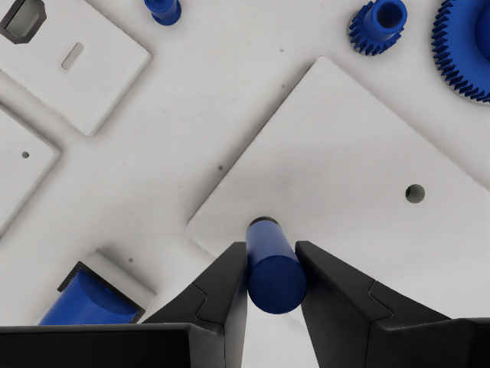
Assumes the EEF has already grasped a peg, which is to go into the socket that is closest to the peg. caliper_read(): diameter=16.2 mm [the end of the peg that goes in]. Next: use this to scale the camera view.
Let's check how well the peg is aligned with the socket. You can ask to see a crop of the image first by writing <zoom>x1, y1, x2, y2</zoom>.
<zoom>200, 190, 320, 310</zoom>
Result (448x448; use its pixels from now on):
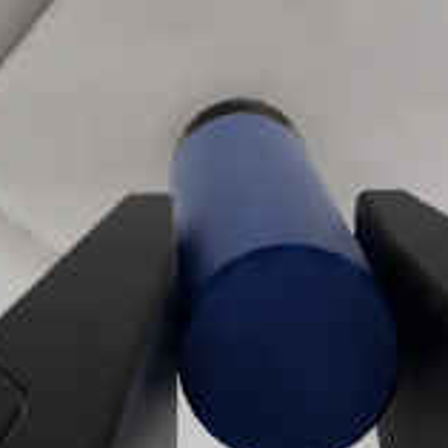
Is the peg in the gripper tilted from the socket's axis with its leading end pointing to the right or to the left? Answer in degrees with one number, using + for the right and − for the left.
-1
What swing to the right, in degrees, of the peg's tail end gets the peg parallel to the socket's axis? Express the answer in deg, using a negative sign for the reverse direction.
-1
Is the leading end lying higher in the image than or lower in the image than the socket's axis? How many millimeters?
2.9 mm higher
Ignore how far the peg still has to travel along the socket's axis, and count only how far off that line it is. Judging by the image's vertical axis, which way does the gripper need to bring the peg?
Down
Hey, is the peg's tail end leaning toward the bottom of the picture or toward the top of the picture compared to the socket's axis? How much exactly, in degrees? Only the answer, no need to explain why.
1° up
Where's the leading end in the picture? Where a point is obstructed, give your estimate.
[241, 184]
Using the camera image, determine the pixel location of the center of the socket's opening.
[240, 164]
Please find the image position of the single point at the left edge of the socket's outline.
[174, 164]
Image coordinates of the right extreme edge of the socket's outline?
[307, 164]
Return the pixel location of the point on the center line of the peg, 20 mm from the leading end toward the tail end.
[256, 235]
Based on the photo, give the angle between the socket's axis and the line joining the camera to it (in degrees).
14
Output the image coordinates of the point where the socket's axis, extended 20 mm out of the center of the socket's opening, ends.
[249, 206]
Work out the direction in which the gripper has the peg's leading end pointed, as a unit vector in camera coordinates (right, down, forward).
[-0.01, -0.08, 1.00]
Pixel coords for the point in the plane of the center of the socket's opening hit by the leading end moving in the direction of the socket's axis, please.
[233, 141]
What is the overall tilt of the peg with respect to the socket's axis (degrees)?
1
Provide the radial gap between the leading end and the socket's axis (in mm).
3.1
